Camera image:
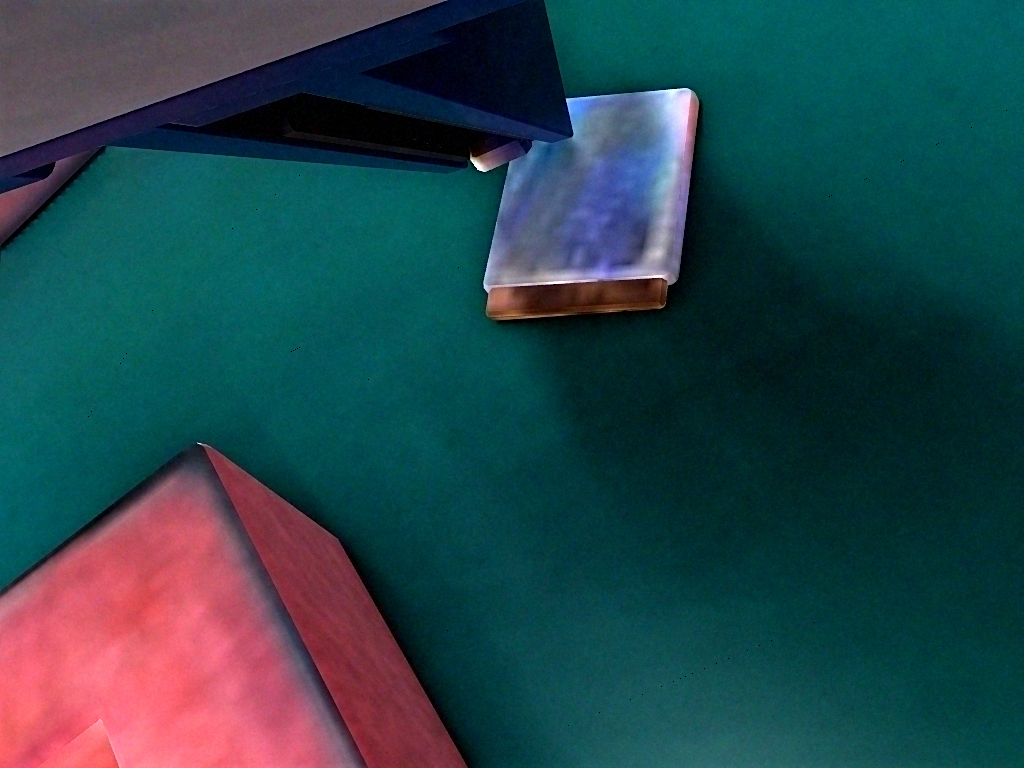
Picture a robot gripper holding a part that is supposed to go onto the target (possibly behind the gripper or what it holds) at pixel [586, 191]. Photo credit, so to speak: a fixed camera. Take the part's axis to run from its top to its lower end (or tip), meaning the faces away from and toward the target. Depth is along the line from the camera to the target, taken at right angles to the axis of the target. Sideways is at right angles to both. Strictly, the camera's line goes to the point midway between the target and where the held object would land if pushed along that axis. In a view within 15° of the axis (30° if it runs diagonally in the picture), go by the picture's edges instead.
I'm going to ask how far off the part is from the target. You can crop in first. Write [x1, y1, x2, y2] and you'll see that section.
[260, 0, 780, 520]
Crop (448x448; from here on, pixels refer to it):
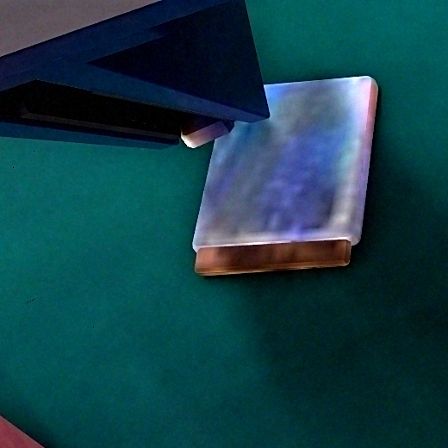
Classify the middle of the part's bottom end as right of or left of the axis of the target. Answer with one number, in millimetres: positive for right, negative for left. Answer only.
-5.5
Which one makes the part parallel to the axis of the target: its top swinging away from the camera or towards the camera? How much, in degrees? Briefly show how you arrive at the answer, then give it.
If it were straight, the part would be seen about 46° from end-on
It's seen about 49° from end-on
Its top leans 49 - 46 = 3° away from the camera, so its lower end points towards the camera
So: towards, 3 degrees
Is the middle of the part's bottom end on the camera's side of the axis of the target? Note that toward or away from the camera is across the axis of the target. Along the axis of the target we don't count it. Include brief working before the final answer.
Lower end at (207, 111), target at (281, 165)
Gap along the axis ≈ 13.2 mm
Pushed straight on, it lands at (237, 156)
Its miss has a component of 31.5 px away from the camera
Scale that way ≈ 4.29 px/mm
Offset = 31.5 / 4.29 = 7.3 mm
So: no
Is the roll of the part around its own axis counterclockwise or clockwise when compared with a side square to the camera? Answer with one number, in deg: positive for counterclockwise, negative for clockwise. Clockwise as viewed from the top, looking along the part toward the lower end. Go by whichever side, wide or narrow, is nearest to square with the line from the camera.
-19
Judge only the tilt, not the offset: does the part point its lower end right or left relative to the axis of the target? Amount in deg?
right, 1 degree
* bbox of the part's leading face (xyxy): [180, 72, 235, 150]
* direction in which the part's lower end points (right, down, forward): [0.43, 0.47, 0.77]
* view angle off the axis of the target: 42 degrees
